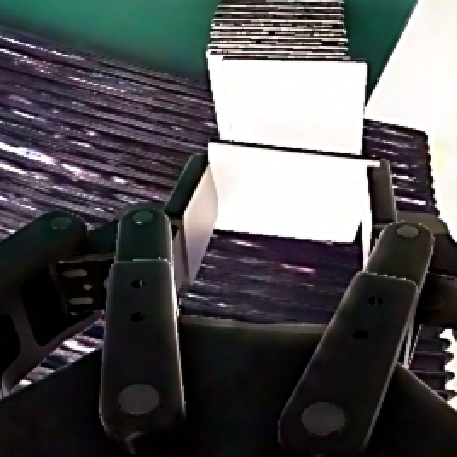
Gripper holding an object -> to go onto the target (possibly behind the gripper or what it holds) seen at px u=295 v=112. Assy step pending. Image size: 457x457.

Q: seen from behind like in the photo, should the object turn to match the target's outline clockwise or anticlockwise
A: anticlockwise
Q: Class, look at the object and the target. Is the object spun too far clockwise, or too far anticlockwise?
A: clockwise
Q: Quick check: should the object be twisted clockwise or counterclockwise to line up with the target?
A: counterclockwise
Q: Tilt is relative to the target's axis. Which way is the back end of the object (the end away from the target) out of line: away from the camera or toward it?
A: Away from the camera
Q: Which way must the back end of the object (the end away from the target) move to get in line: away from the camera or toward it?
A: Toward it
